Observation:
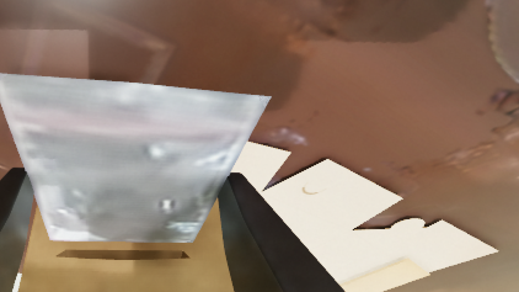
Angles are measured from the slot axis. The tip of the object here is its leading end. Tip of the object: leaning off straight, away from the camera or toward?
Away
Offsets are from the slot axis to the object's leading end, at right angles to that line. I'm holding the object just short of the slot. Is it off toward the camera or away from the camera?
It's off toward the camera.
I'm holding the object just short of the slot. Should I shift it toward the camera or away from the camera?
I should shift it away from the camera.
